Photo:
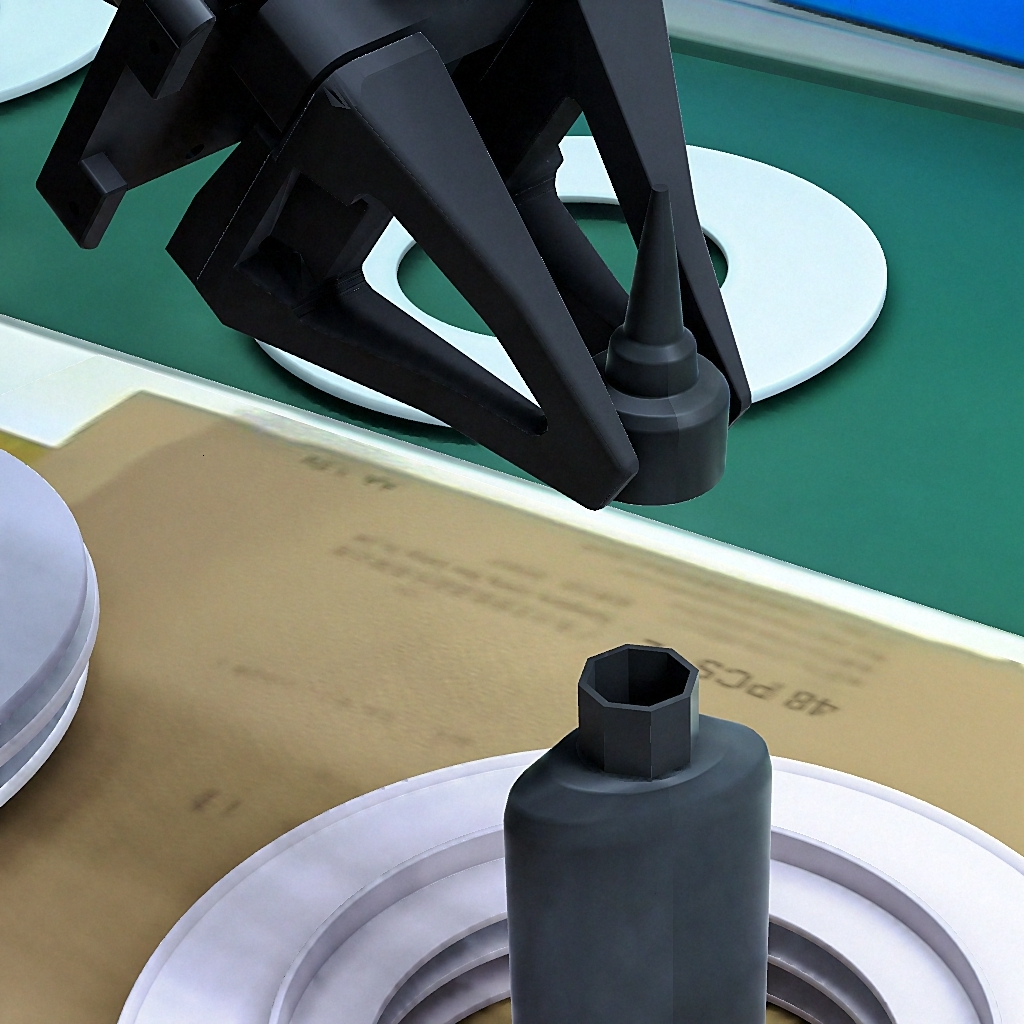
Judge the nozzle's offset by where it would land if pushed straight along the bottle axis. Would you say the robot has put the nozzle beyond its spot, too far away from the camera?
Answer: Yes
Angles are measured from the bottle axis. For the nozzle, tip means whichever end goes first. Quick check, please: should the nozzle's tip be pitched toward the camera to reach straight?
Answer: Yes
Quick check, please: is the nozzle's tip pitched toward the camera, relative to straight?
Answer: No
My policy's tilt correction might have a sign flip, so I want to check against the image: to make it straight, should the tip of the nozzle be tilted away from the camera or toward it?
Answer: The tip should be tilted toward the camera.
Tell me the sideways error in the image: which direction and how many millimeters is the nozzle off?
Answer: Right, 2 mm
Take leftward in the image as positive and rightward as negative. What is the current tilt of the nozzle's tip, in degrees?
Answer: 2°
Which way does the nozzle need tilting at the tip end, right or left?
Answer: Right
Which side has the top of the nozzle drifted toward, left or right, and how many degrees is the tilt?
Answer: Right, 2°
